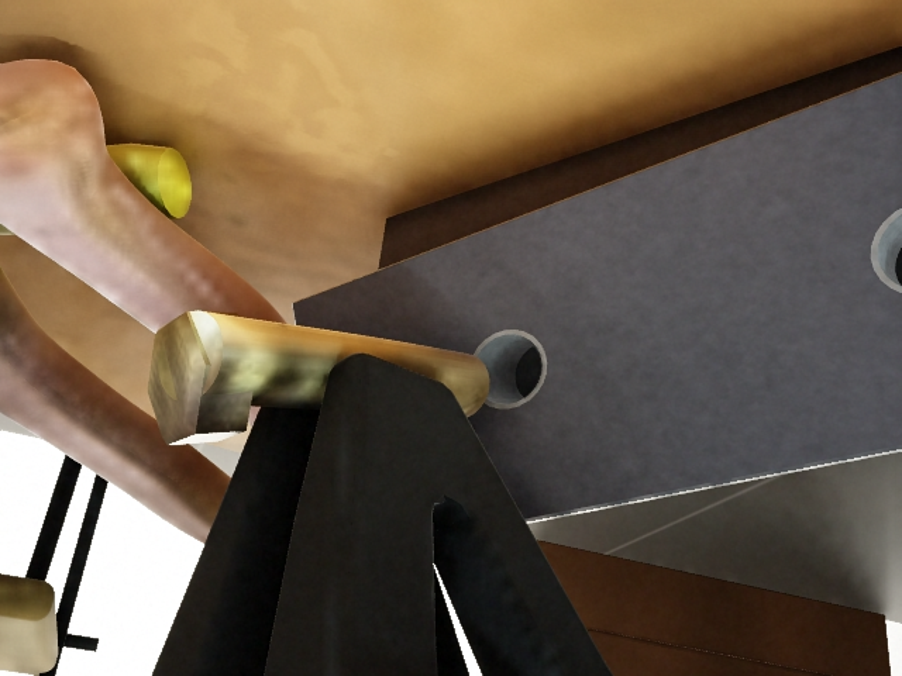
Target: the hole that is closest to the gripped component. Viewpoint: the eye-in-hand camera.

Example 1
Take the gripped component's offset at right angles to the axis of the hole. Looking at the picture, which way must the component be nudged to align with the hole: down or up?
Up
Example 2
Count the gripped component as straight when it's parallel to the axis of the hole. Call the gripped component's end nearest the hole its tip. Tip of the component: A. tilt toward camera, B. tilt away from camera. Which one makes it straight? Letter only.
B
